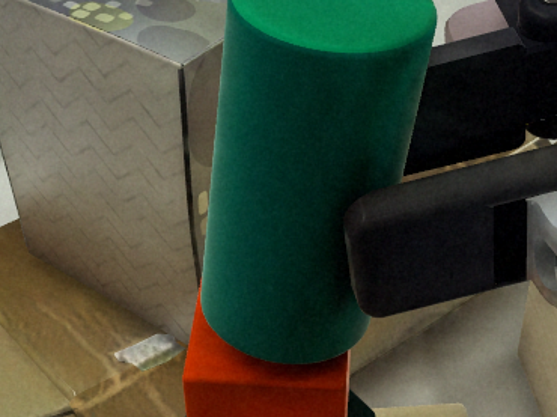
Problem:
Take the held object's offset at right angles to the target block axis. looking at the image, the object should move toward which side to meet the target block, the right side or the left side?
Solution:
the left side

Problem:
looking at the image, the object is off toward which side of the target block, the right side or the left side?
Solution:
the right side

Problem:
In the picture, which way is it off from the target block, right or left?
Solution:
right

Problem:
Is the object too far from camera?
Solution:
Yes

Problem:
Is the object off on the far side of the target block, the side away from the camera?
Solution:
Yes

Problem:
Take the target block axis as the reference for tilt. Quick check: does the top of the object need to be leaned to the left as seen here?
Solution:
Yes.
